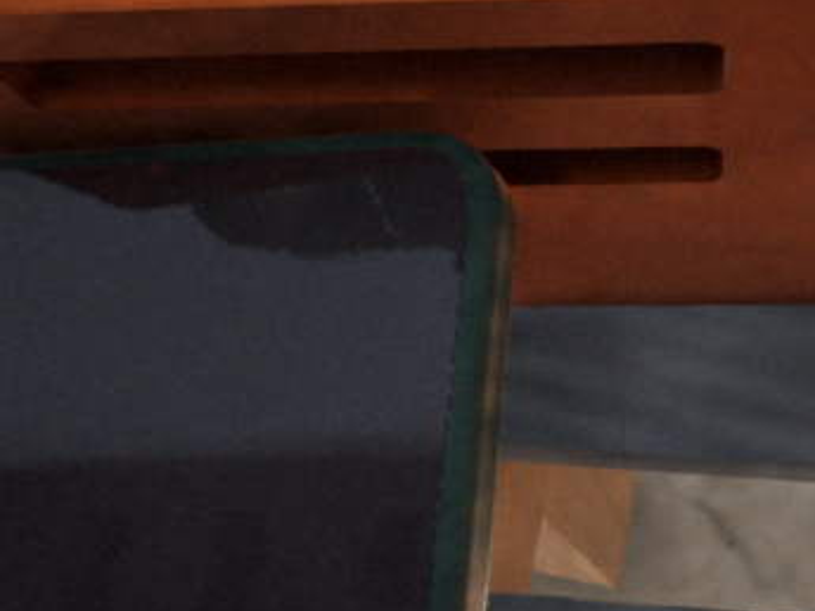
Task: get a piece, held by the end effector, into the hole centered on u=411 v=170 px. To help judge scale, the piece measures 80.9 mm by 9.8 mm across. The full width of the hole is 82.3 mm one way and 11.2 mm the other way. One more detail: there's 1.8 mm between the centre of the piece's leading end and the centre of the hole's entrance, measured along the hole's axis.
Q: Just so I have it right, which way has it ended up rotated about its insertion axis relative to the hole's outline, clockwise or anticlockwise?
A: Anticlockwise
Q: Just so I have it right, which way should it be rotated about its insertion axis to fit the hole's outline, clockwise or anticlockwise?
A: Clockwise
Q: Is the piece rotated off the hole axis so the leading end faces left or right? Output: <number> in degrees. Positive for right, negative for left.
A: 0.9
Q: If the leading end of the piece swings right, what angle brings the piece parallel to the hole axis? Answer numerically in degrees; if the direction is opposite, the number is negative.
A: -0.9
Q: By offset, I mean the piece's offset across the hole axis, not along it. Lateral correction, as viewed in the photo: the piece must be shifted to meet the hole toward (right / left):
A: Right
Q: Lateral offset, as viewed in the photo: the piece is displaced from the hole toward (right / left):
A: Left
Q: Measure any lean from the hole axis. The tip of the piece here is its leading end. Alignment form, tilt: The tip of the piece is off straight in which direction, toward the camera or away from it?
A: The tip is off straight by 3.2° toward the camera.
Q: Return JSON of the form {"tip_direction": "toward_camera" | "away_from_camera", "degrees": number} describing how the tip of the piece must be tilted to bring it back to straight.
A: {"tip_direction": "away_from_camera", "degrees": 3.2}
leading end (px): [212, 152]
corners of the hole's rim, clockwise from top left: [93, 158], [723, 145], [722, 182], [134, 192]
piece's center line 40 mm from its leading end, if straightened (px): [147, 481]
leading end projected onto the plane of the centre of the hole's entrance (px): [214, 140]
